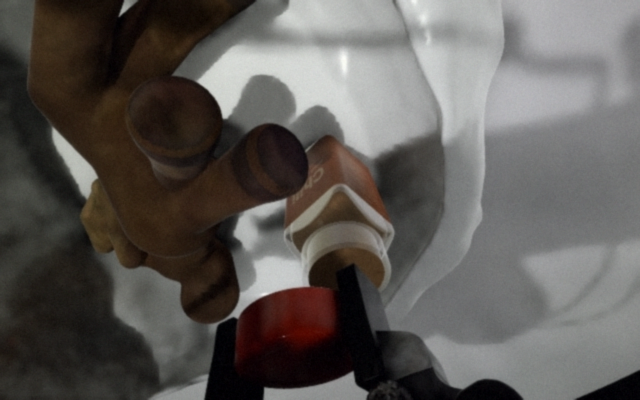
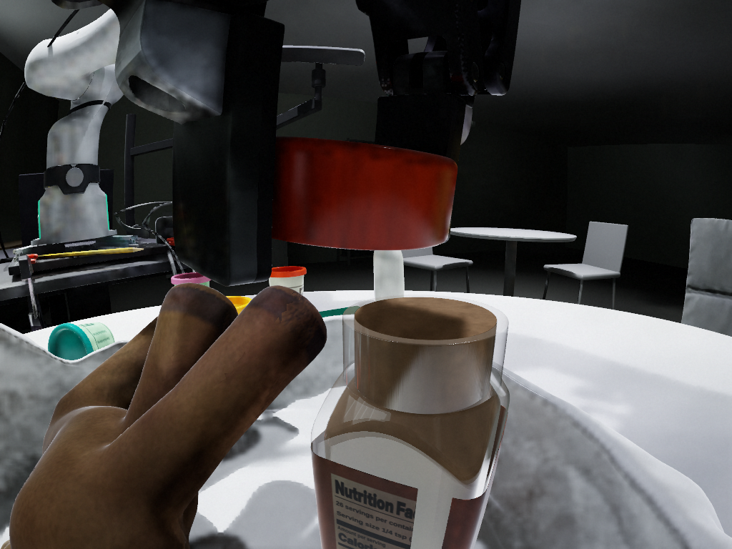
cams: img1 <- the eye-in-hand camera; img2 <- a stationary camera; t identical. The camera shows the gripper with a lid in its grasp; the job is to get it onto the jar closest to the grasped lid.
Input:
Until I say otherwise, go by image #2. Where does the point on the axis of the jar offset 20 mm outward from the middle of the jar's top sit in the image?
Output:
[428, 224]

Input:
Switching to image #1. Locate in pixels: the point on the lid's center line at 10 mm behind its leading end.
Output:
[301, 349]

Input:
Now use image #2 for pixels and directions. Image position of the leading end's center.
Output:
[338, 220]

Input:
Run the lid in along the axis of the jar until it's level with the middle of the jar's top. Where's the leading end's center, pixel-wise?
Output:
[340, 321]

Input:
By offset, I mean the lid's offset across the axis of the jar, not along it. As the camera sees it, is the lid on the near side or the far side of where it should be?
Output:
the near side

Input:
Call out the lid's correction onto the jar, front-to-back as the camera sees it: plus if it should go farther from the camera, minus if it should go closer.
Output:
+6.3 mm

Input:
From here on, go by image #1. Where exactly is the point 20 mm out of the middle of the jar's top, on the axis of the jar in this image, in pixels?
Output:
[353, 317]

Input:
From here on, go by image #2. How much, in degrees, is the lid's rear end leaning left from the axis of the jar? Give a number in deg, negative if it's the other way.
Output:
-7

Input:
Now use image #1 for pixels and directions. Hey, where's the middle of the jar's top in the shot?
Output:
[346, 277]

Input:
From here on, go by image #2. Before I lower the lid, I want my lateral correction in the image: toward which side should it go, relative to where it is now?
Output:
The right.

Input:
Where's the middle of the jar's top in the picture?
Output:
[426, 313]

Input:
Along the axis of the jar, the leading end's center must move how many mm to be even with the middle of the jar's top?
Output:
21.0 mm

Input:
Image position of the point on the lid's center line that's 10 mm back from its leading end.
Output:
[343, 171]

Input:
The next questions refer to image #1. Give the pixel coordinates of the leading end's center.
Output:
[299, 321]

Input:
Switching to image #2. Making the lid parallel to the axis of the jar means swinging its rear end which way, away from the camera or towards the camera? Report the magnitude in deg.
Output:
8 degrees away

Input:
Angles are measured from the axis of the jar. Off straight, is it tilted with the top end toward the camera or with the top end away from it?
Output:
Top toward

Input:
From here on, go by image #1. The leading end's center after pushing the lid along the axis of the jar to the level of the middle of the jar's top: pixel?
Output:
[299, 278]
